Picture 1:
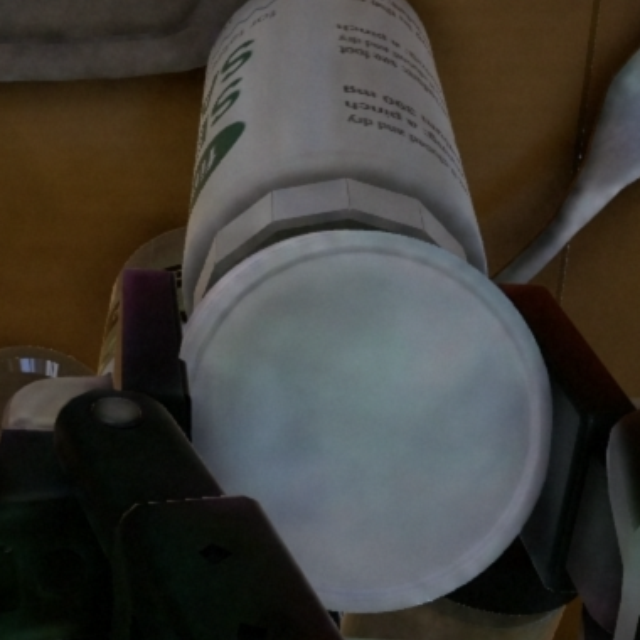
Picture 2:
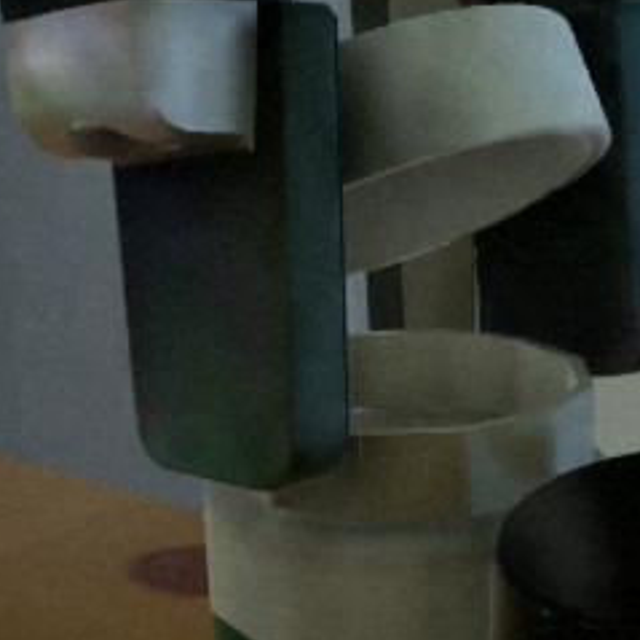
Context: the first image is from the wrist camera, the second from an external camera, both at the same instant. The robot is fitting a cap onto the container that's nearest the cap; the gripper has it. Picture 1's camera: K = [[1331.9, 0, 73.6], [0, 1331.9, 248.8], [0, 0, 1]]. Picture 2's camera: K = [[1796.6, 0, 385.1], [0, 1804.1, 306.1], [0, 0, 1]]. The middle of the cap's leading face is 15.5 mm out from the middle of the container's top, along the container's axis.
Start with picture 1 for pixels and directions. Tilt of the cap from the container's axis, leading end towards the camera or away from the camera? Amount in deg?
Away, 28.1°
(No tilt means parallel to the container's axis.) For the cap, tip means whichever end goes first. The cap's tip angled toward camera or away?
away
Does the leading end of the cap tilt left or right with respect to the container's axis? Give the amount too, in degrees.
Left, 9.1°
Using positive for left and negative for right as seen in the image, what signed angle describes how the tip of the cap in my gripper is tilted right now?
9.1°
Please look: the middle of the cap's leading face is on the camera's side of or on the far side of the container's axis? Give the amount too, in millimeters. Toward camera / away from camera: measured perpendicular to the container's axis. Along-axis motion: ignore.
Far side, 0.2 mm
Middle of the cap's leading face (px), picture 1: [343, 407]
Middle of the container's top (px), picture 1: [335, 333]
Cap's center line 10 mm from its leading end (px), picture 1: [359, 420]
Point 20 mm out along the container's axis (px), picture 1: [344, 429]
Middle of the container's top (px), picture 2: [406, 376]
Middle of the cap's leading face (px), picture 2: [404, 217]
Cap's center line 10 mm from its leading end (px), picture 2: [369, 120]
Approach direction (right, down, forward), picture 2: [0.03, 0.97, 0.24]
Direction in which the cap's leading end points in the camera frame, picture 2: [0.33, 0.93, -0.17]
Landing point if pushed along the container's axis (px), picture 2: [408, 376]
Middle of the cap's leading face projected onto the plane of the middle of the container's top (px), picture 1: [336, 334]
